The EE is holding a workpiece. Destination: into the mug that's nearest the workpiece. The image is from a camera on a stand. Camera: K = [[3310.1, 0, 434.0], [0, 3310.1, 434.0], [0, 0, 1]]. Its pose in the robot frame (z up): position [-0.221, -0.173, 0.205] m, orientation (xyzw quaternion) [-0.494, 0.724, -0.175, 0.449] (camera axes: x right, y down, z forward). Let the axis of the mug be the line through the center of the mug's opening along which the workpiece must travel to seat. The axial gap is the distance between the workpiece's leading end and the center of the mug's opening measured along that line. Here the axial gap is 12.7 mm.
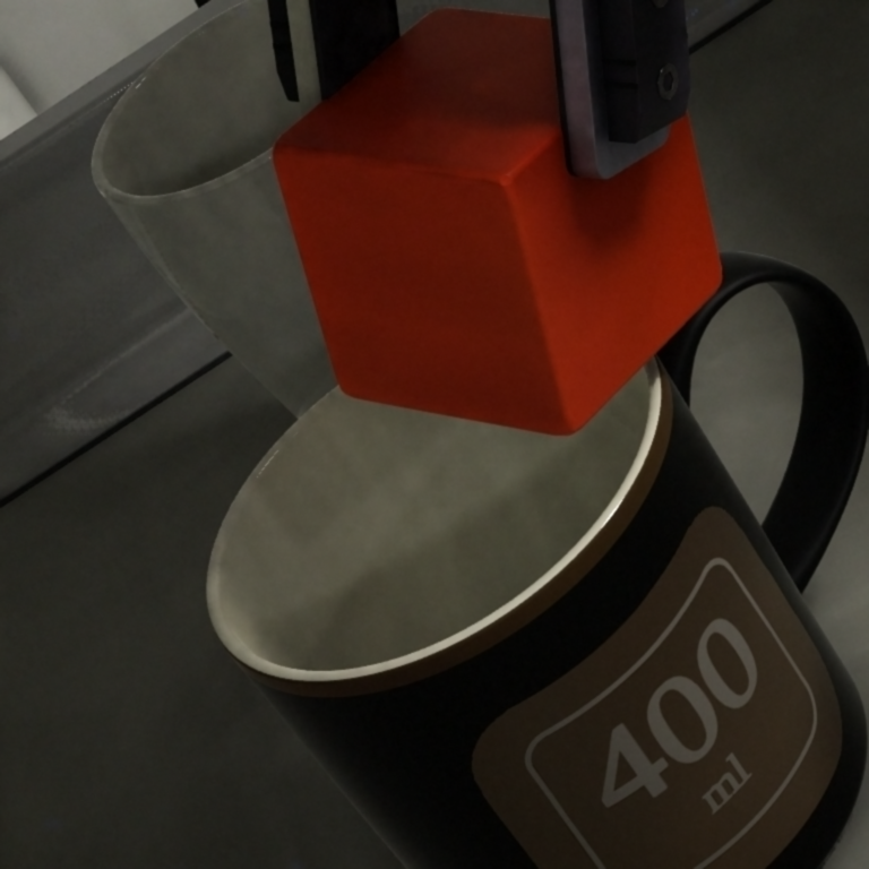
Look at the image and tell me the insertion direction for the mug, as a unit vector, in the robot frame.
[0.00, 0.00, -1.00]

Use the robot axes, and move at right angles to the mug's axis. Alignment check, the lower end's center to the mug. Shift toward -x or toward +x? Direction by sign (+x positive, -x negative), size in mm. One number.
-5.0

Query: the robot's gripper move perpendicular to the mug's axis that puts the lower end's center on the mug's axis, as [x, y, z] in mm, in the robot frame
[-5.0, 28.4, 0.0]

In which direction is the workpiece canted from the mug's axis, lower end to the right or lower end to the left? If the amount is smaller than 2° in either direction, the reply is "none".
left

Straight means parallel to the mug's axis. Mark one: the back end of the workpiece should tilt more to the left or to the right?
left

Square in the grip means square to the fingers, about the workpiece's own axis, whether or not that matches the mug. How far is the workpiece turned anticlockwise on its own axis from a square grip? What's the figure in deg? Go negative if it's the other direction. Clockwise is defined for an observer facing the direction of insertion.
-1

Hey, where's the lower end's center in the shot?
[533, 341]

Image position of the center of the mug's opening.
[427, 483]

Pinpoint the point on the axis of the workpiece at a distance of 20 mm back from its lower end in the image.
[508, 241]

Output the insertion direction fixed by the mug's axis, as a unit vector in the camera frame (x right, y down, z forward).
[0.48, 0.70, 0.54]

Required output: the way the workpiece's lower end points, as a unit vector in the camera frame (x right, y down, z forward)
[0.22, 0.82, 0.52]

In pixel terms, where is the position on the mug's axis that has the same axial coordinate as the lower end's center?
[392, 432]

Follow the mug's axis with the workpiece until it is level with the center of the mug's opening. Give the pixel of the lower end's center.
[567, 393]
